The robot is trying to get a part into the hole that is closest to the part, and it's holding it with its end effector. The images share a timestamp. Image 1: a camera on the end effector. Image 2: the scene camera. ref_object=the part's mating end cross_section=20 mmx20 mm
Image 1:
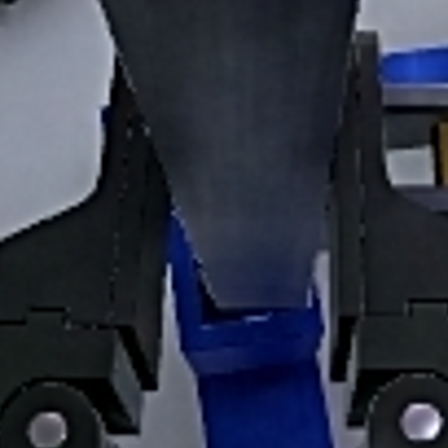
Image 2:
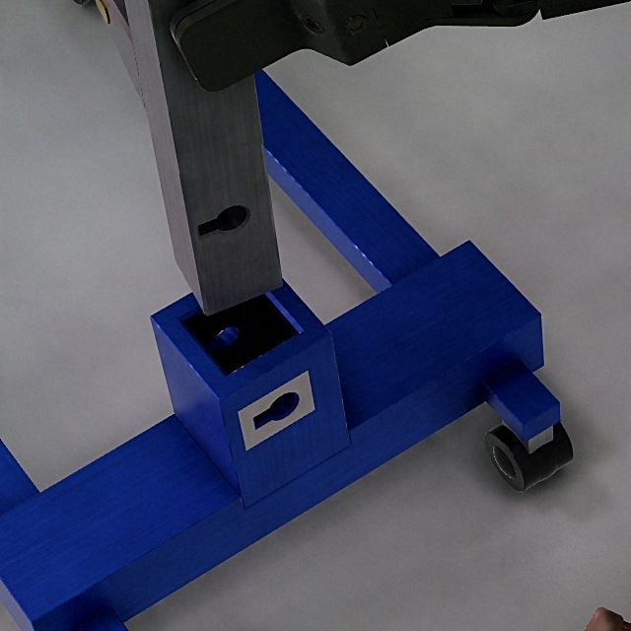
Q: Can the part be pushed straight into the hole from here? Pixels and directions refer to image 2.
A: Not yet. Roll the part 9° counterclockwise, as seen from its rear end. Move the part 4.8 mm towards the camera. Then guide it straight in.
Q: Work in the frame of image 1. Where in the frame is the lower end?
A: [262, 262]
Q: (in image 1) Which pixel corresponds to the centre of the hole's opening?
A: [242, 272]
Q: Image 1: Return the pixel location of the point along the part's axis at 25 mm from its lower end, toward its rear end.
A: [259, 233]
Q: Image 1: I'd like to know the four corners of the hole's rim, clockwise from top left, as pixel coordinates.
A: [188, 234], [281, 219], [297, 311], [201, 326]
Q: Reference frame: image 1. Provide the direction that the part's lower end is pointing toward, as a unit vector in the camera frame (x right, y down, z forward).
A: [-0.02, 0.29, 0.96]
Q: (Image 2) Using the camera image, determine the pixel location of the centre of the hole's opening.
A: [239, 324]
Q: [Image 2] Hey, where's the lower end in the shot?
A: [229, 274]
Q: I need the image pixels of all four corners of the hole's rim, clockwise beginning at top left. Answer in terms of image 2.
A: [179, 318], [253, 275], [301, 330], [226, 374]
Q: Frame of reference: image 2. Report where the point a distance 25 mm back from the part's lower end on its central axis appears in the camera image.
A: [217, 204]
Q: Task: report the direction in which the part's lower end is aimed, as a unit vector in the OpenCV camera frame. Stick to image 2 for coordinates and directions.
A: [0.08, 0.62, 0.78]
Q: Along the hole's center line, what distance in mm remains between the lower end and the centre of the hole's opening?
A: 13.5 mm
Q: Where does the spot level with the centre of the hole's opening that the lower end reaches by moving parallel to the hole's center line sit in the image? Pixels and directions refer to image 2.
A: [236, 309]
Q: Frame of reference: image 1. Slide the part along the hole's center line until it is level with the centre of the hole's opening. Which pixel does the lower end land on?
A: [263, 277]
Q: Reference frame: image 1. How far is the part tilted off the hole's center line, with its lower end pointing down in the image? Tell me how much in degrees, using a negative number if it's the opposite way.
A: -1
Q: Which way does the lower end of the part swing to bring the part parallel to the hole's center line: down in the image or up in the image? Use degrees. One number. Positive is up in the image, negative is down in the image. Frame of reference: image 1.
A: -1
